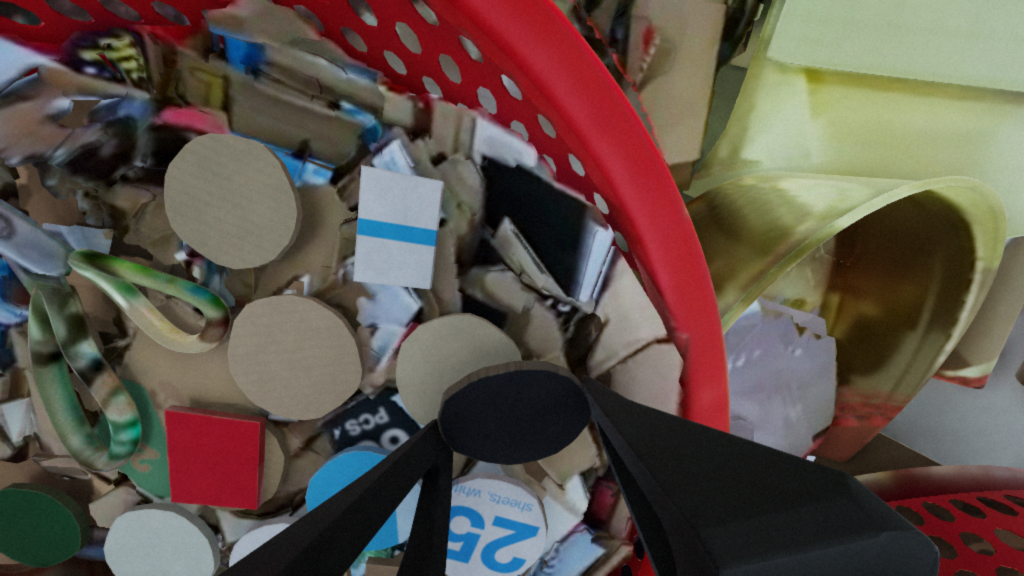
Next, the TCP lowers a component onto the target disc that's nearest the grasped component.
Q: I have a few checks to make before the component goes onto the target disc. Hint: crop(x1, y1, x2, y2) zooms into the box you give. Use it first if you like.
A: crop(320, 190, 680, 550)
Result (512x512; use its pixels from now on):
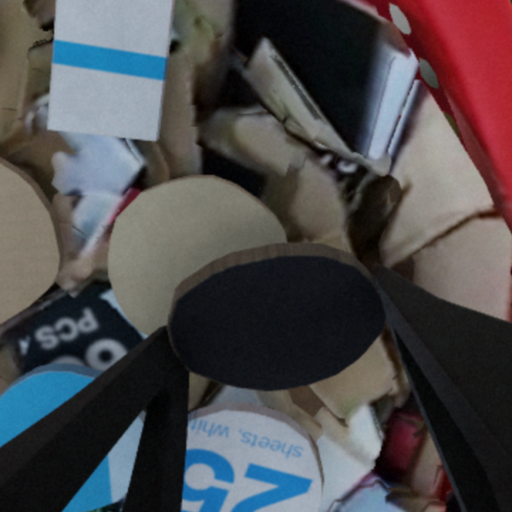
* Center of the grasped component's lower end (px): (277, 317)
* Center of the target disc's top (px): (198, 268)
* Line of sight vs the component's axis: 54°
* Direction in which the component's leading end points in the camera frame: [-0.08, -0.51, 0.85]
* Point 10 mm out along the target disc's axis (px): (193, 284)
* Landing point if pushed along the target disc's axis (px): (273, 263)
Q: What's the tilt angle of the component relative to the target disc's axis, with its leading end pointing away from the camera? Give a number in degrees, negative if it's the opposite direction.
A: -20
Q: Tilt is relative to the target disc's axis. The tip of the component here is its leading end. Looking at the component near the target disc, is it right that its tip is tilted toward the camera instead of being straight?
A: Yes
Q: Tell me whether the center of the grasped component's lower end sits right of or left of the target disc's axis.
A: Right
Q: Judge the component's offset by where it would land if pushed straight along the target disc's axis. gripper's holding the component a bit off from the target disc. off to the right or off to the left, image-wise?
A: to the right
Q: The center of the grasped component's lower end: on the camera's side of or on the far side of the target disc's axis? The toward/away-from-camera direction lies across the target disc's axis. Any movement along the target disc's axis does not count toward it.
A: Camera's side
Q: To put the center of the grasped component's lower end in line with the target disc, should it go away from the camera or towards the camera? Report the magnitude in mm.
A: Away, 4.3 mm
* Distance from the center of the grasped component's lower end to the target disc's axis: 24.5 mm
